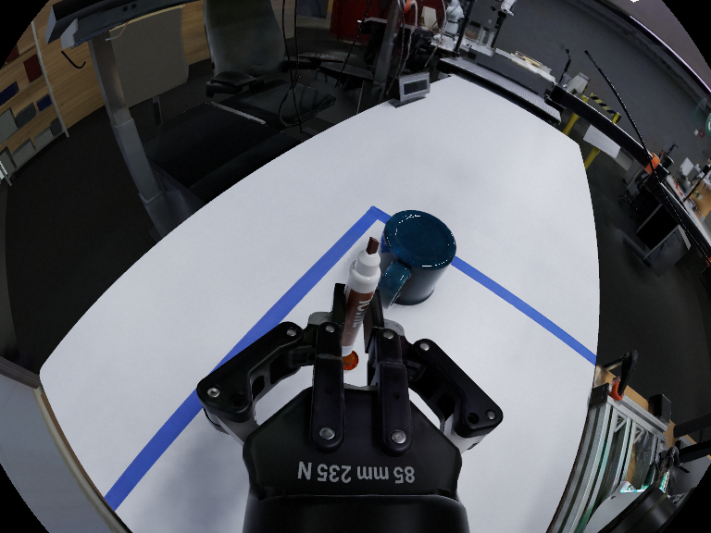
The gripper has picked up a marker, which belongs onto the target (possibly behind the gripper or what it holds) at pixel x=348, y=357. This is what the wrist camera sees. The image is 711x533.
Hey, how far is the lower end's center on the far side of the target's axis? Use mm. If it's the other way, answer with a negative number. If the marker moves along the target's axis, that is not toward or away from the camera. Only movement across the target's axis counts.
5.7
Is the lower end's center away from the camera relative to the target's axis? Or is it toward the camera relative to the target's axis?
away
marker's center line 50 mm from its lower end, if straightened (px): [348, 322]
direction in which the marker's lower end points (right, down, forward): [-0.18, 0.68, 0.71]
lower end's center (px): [341, 346]
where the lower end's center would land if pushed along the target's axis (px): [341, 348]
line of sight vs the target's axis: 16.6°
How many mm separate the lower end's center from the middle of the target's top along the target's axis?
Unclear from this far: probably 0 to 9 mm. A closer look would help.
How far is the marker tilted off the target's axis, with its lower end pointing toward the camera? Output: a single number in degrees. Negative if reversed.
9.9
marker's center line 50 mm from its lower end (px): [352, 311]
